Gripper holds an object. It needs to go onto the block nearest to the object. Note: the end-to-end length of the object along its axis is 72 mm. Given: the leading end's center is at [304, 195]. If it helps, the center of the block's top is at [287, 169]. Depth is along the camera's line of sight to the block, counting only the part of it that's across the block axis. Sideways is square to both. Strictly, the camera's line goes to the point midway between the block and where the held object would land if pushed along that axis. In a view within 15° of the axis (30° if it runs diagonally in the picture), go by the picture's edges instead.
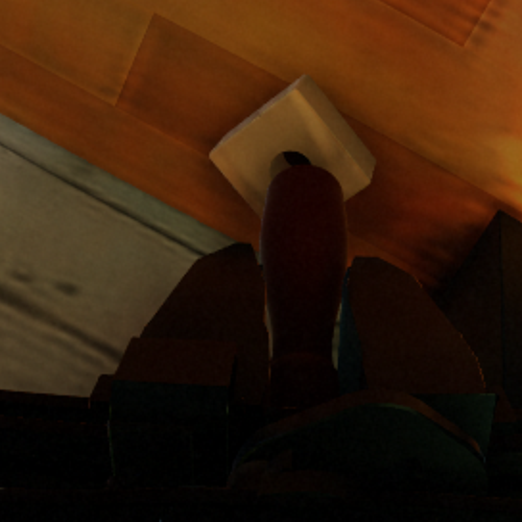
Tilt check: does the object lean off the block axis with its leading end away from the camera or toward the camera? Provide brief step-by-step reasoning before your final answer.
Leading end at [304, 195]
50 mm back along its center line: [301, 360]
If it were straight, that would be at [253, 309]
The difference has a component of 30.1 px away from the camera
At about 4.8 px/mm, that's 30.1 / 4.8 = 6.3 mm
Its rear end leans asin(6.3 / 50) = 7° that way, so its leading end points toward the camera
=> Toward
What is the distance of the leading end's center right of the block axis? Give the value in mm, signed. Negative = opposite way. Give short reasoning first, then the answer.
Leading end at [304, 195], block at [287, 169]
Gap along the axis ≈ 16.2 mm
Pushed straight on, it lands at [316, 170]
Its miss has a component of 26.0 px right
Scale that way ≈ 4.08 px/mm
Offset = 26.0 / 4.08 = 6.4 mm
=> 6.4
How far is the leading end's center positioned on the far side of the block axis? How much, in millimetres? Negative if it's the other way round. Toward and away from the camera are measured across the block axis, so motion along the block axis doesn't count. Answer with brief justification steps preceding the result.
Leading end at [304, 195], block at [287, 169]
Gap along the axis ≈ 16.2 mm
Pushed straight on, it lands at [316, 170]
Its miss has a component of 12.0 px toward the camera
Scale that way ≈ 3.76 px/mm
Offset = 12.0 / 3.76 = 3.2 mm
=> -3.2
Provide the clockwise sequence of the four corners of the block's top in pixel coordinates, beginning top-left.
[206, 155], [295, 87], [372, 183], [281, 245]
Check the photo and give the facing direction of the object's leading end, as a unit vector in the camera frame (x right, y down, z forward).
[-0.01, -0.59, 0.81]
